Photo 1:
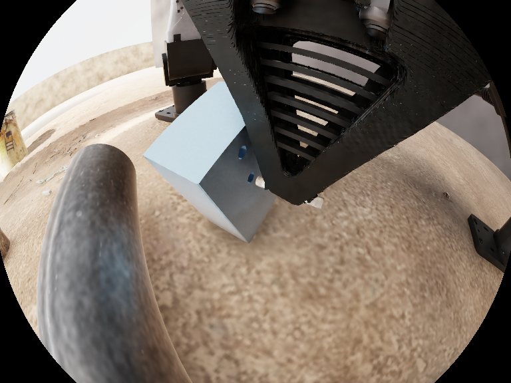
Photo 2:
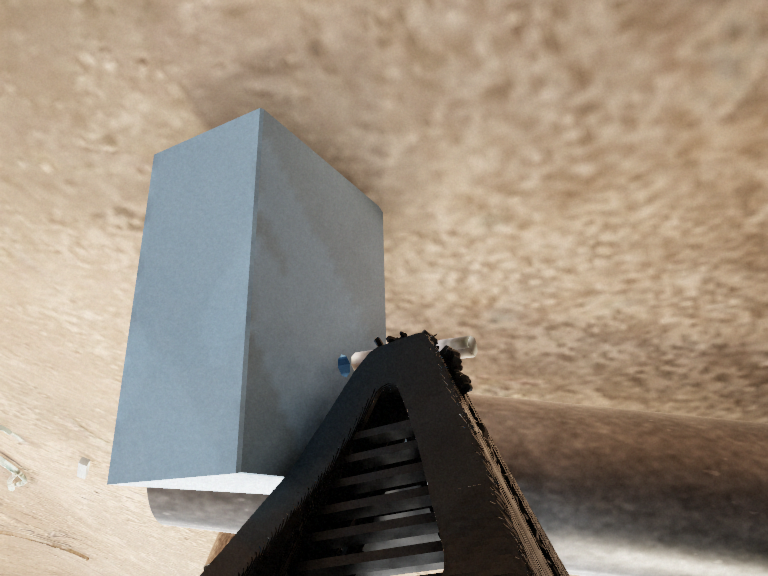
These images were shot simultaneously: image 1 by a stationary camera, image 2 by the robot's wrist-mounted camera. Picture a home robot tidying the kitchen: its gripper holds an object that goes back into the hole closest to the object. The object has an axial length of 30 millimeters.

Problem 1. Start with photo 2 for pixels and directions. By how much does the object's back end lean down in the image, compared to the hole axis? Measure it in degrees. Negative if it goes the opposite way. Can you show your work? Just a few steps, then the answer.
Leading end at [355, 362]
20 mm back along its center line: [432, 351]
If it were straight, that would be at [433, 348]
The difference has a component of 2.8 px down in the image
At about 4.64 px/mm, that's 2.8 / 4.64 = 0.6 mm
Its back end leans asin(0.6 / 20) = 2° that way, so its leading end points up in the image
Final answer: 2
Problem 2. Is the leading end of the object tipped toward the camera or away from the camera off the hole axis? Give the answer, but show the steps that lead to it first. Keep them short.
If it were straight, the object would be seen about 59° from end-on
It's seen about 56° from end-on
Its back end leans 59 - 56 = 3° toward the camera, so its leading end points away from the camera
Final answer: Away
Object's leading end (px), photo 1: [257, 180]
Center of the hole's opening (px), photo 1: [250, 177]
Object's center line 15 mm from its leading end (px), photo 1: [289, 191]
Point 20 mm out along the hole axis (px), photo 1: [292, 194]
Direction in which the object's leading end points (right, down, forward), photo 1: [-0.86, -0.32, 0.39]
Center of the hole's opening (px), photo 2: [344, 365]
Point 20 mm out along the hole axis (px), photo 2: [420, 352]
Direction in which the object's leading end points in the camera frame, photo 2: [-0.85, 0.18, 0.50]
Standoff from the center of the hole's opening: 3.3 mm
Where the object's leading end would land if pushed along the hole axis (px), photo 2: [343, 364]
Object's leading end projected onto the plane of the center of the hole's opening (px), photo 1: [251, 177]
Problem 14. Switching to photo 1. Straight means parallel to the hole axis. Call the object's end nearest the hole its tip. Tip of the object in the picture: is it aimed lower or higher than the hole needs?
lower
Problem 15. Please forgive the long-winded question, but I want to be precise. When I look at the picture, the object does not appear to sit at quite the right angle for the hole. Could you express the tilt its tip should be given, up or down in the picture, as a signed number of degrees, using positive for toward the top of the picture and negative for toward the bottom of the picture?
+3°
